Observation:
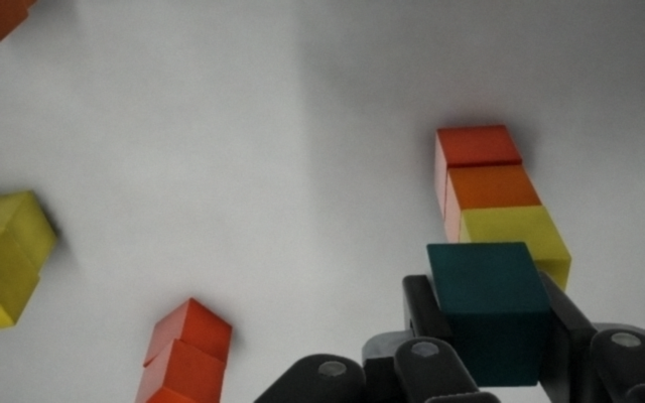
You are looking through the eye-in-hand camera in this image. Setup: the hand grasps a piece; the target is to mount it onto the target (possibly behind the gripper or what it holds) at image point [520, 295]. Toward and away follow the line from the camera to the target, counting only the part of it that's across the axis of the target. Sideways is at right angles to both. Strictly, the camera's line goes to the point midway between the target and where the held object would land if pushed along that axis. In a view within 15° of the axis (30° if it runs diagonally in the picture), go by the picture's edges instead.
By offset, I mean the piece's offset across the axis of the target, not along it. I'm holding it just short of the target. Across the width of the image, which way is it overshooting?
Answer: To the left.

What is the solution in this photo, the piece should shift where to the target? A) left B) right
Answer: B

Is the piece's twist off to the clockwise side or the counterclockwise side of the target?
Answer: clockwise

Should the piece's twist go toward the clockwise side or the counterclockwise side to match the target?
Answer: counterclockwise

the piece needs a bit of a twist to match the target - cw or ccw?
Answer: ccw

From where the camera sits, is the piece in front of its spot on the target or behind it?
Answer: in front

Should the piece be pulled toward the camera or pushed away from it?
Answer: pushed
